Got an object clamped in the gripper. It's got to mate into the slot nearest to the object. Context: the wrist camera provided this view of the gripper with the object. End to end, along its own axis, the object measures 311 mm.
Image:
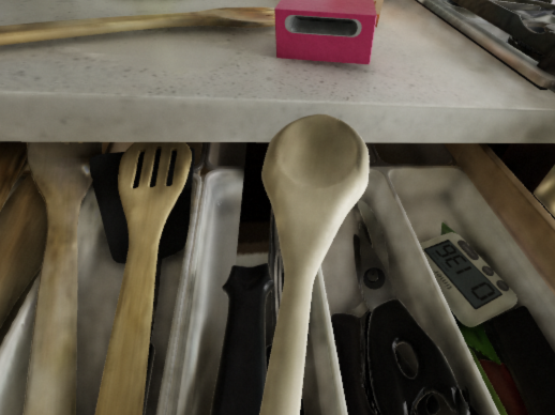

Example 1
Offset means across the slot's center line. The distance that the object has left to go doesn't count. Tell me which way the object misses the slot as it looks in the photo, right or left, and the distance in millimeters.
Right, 10.5 millimeters

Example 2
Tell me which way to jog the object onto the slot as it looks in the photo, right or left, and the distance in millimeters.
Left, 10.5 millimeters

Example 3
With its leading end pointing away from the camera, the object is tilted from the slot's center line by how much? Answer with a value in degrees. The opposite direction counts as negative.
-1.0

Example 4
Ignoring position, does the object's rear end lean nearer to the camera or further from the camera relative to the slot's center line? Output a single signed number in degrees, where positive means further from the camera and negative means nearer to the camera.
1.0

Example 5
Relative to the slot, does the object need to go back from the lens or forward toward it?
Forward toward the lens, 27.0 mm.
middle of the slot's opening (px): (322, 26)
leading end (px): (322, 117)
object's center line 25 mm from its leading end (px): (319, 141)
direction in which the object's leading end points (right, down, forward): [0.08, -0.61, 0.79]

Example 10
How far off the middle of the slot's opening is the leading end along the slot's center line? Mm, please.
Can't tell exactly at this size: about 81 to 109 mm. A closer look would help.
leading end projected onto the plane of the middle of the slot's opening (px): (330, 59)
